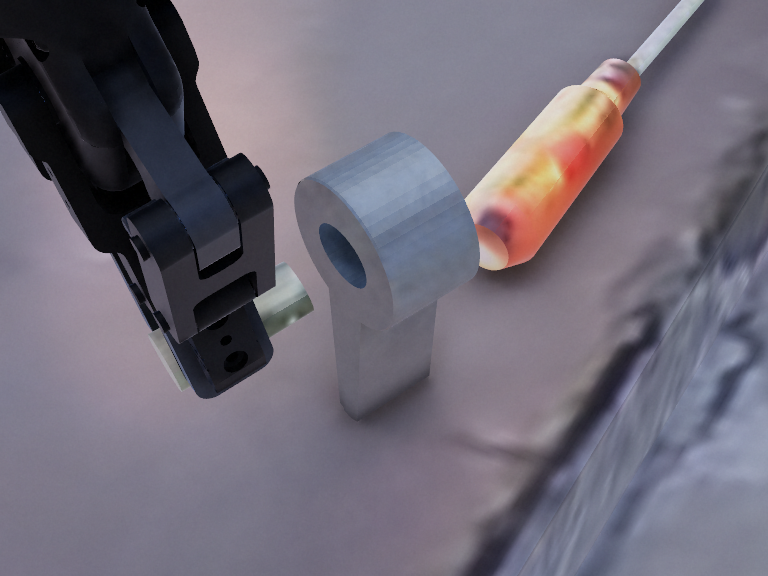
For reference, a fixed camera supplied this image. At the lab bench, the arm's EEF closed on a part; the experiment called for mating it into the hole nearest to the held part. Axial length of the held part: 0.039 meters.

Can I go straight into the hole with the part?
No. Tilt the part's back end 10° nearer to the camera, pivoting on its leading end. Then guide it straight in.
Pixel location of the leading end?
[298, 286]
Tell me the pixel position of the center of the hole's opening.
[342, 255]
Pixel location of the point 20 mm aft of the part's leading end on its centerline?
[230, 324]
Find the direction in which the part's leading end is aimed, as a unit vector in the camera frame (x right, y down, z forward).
[0.85, -0.49, 0.21]
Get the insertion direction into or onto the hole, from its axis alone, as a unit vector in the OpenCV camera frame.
[0.80, -0.47, 0.37]
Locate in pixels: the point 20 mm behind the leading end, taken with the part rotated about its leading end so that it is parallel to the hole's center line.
[232, 323]
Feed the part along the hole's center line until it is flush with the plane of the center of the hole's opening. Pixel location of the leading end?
[343, 260]
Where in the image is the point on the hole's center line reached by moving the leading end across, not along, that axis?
[297, 281]
